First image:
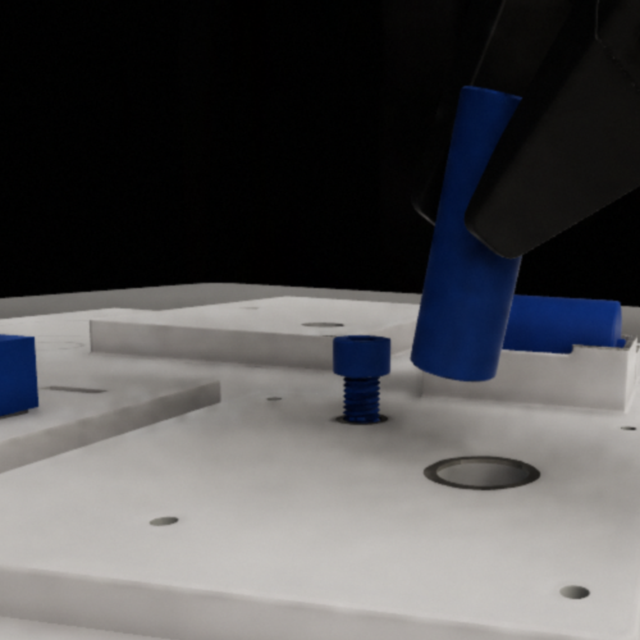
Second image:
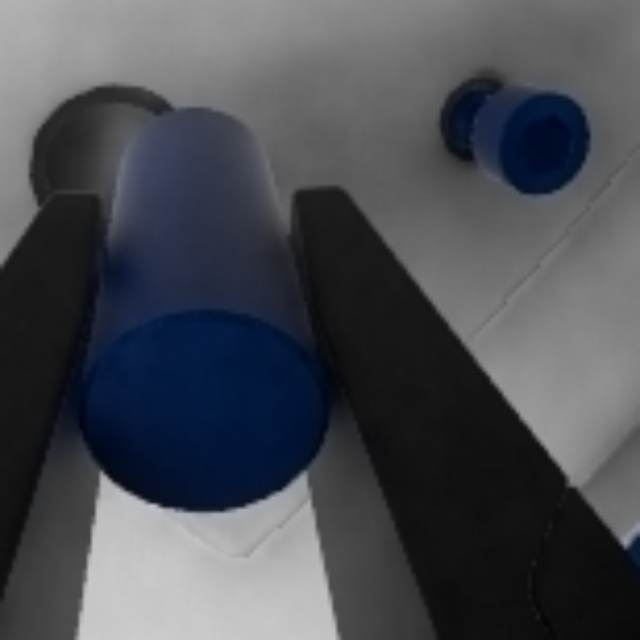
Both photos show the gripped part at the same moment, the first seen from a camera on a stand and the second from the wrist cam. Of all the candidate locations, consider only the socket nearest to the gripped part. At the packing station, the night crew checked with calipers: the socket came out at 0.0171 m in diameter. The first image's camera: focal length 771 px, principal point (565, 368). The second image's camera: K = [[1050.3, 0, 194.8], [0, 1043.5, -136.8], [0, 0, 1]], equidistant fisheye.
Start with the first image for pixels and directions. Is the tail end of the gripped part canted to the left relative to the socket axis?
no
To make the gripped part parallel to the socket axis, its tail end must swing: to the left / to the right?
left
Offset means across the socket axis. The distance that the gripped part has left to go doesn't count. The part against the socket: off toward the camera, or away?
away
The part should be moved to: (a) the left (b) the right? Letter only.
b
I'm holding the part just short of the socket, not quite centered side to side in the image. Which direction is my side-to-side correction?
Rightward.
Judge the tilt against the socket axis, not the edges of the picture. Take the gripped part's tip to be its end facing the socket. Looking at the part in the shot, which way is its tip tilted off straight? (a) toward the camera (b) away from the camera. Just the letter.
b
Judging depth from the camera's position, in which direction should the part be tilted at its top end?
Away from the camera's position
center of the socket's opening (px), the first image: (483, 471)
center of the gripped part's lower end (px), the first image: (453, 368)
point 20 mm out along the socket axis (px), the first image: (486, 365)
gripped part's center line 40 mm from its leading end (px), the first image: (497, 151)
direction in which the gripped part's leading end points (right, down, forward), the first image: [-0.23, 0.95, 0.23]
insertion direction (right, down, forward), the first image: [-0.05, 0.99, 0.16]
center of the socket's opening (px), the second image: (114, 169)
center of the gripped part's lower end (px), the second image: (194, 177)
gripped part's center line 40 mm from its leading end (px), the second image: (201, 355)
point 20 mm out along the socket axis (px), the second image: (135, 211)
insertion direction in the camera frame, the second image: [-0.18, 0.06, 0.98]
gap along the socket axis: 18.6 mm
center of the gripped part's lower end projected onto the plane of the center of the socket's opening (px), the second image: (167, 142)
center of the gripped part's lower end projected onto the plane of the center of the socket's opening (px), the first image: (450, 464)
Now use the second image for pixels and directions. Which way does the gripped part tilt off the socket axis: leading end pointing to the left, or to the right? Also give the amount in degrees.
right, 10 degrees
